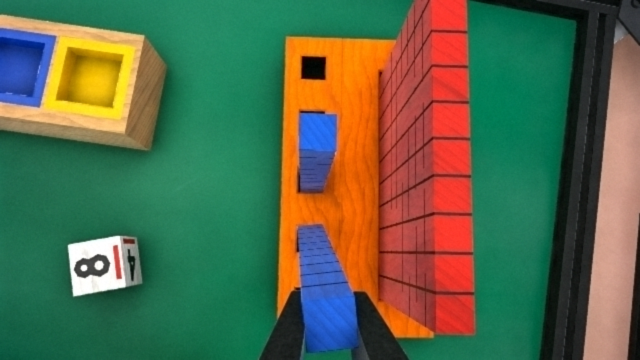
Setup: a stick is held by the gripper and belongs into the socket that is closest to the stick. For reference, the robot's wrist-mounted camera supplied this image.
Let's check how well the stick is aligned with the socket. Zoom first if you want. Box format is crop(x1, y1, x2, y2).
crop(240, 180, 340, 280)
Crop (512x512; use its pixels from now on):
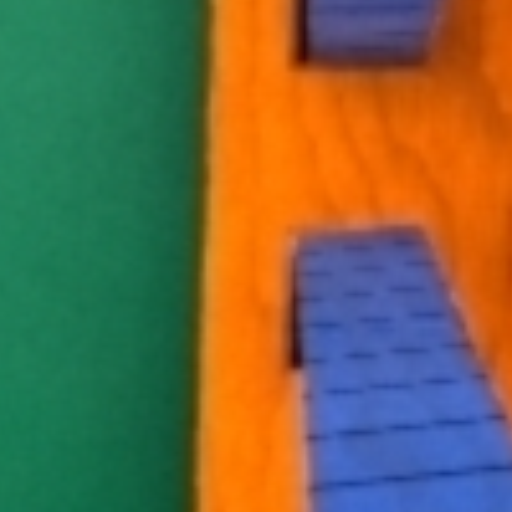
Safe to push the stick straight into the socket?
No. Tilt the stick's back end 11° toward the top of the picture, pivoting on its leading end. Roll it 7° clockwise, as seen from its back end. Move the stick 0.6 mm toward the bottom of the picture. Then guide it straight in.
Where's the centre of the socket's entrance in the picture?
(357, 303)
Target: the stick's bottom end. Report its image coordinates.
(363, 293)
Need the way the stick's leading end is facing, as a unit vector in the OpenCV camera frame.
[-0.06, -0.04, 1.00]
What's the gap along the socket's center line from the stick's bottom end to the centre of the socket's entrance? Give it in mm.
Unclear when looking along the axis: probably 1 to 31 mm. A look from the side would settle it.
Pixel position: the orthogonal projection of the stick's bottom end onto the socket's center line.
(359, 298)
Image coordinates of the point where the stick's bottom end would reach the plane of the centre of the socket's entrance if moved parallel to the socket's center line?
(360, 298)
